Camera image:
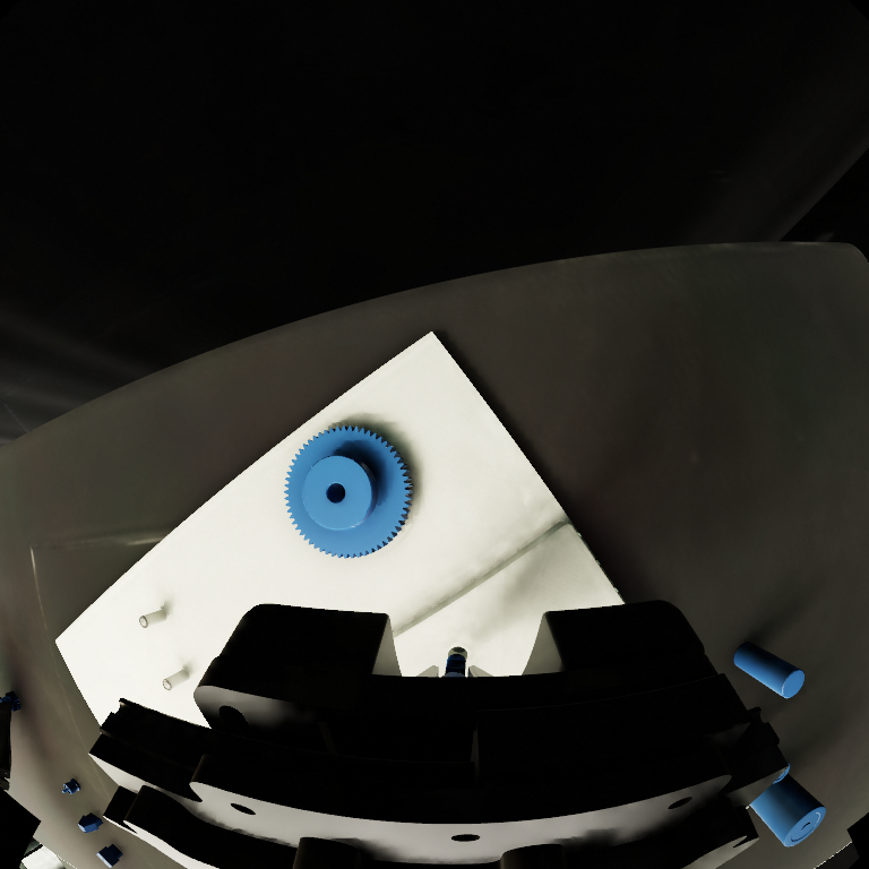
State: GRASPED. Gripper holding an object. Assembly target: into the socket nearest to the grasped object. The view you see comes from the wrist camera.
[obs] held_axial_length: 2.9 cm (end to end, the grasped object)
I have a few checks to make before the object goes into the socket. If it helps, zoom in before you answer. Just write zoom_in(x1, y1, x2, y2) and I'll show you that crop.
zoom_in(390, 590, 510, 710)
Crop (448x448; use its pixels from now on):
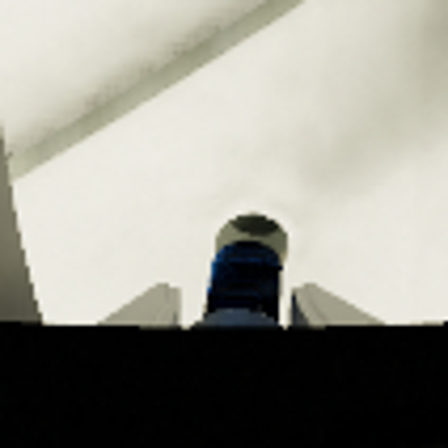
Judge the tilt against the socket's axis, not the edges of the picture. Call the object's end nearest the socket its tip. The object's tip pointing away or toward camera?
toward
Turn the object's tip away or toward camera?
away
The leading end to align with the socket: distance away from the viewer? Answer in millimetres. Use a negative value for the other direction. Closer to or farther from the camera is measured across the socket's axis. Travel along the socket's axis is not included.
2.3
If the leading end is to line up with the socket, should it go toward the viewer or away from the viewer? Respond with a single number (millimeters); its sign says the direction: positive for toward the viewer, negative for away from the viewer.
-2.3
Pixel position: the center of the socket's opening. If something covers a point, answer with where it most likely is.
(252, 246)
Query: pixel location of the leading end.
(246, 268)
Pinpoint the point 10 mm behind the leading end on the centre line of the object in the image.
(242, 310)
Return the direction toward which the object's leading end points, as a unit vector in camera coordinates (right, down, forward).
[0.10, 0.05, 0.99]
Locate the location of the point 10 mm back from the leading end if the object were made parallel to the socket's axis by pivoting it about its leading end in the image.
(241, 304)
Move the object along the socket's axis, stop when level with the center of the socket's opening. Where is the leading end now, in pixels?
(252, 229)
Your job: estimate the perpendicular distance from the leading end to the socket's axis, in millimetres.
2.3 mm
